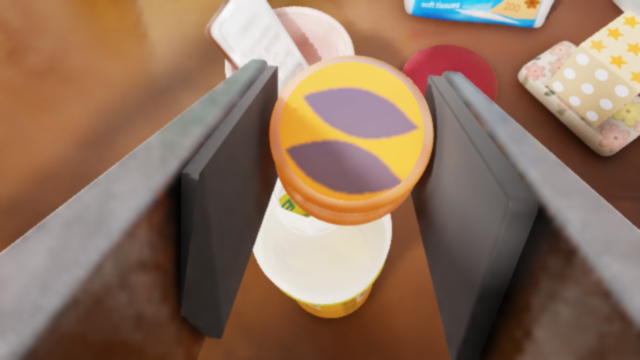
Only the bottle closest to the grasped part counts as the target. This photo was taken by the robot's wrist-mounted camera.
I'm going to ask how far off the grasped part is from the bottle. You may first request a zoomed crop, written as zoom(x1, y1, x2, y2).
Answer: zoom(220, 90, 480, 350)
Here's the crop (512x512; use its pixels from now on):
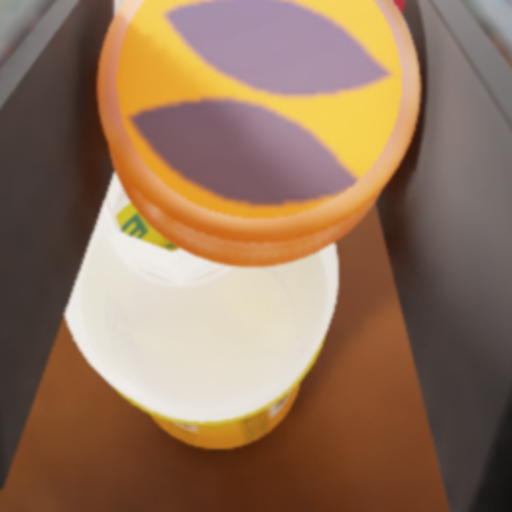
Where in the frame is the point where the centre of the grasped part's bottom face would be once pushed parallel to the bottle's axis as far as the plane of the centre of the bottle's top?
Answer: (250, 209)
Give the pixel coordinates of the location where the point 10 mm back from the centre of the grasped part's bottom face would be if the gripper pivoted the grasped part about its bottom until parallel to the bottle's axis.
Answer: (250, 89)
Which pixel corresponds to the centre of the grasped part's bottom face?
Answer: (250, 127)
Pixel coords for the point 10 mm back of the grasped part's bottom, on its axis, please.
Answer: (253, 105)
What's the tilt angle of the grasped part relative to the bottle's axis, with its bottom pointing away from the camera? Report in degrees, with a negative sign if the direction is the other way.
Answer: 11
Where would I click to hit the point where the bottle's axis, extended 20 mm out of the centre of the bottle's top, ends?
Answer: (158, 127)
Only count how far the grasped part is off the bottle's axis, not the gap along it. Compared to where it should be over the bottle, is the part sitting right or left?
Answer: right
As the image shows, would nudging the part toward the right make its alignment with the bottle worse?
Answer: Yes
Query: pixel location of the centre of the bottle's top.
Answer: (172, 176)
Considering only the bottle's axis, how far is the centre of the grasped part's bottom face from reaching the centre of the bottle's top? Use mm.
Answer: 32 mm
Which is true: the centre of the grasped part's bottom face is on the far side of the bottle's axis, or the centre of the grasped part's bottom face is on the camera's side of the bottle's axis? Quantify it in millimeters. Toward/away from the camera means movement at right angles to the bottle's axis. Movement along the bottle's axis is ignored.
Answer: 8 mm to the camera's side
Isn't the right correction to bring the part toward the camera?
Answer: No
